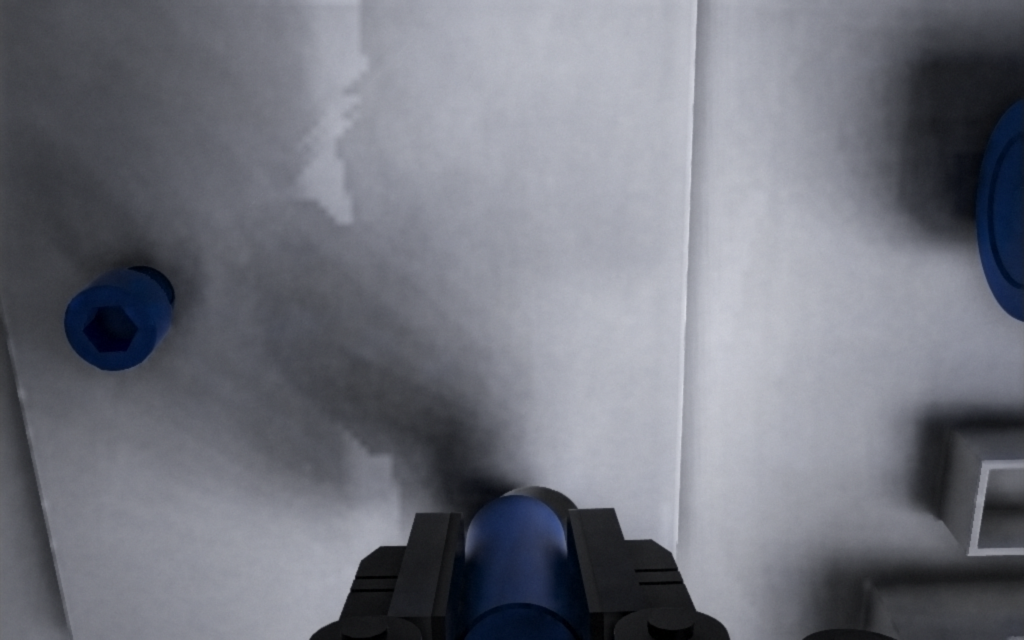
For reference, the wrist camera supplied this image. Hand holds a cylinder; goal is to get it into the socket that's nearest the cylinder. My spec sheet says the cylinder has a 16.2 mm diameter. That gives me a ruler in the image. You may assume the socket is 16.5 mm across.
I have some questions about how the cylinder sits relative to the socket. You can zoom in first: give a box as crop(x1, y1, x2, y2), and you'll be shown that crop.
crop(380, 400, 620, 640)
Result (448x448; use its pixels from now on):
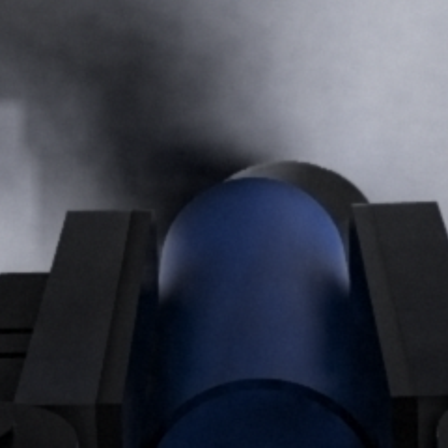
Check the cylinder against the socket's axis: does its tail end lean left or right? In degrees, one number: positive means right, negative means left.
1
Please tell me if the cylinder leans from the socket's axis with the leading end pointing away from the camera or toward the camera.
Away
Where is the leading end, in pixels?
[253, 265]
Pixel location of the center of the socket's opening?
[285, 244]
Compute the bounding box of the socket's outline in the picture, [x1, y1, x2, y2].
[191, 163, 379, 324]
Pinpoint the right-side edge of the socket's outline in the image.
[380, 242]
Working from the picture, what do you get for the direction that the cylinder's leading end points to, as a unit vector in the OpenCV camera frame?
[-0.01, -0.10, 0.99]
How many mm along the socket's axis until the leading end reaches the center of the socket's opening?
3.0 mm
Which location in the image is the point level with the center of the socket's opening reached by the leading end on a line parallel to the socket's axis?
[252, 246]
